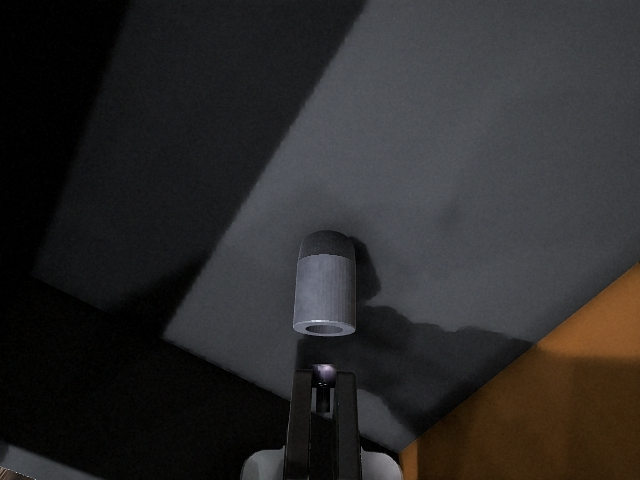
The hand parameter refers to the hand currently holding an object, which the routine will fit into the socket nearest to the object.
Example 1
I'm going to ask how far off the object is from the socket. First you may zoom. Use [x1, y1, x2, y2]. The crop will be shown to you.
[250, 270, 410, 430]
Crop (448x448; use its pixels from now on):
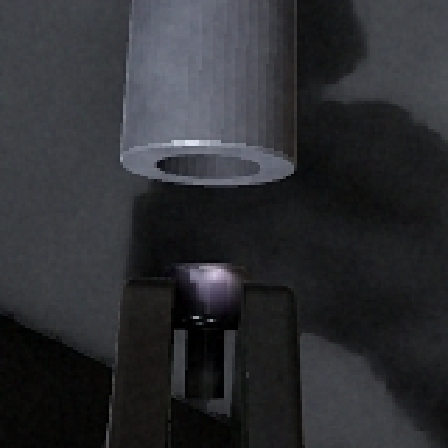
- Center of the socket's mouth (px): (208, 167)
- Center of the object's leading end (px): (206, 265)
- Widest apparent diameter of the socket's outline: 107 px
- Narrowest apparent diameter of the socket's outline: 24 px
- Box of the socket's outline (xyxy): [155, 154, 261, 178]
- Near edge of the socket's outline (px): (208, 154)
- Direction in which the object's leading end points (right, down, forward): [0.02, -0.93, 0.36]
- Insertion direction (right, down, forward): [0.04, -0.90, 0.43]
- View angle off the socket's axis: 77°
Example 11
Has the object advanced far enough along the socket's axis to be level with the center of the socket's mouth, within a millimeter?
No
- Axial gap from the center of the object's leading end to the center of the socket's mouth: 12.4 mm
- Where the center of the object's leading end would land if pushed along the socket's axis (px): (209, 171)
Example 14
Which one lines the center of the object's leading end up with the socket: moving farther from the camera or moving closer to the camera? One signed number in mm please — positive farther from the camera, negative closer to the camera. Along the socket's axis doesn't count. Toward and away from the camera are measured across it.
-2.4
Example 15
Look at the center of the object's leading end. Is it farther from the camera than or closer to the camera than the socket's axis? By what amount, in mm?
2.4 mm farther
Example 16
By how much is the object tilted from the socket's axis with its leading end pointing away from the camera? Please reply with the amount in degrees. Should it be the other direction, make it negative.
-4
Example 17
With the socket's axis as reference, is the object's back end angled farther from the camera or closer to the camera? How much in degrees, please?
4° farther
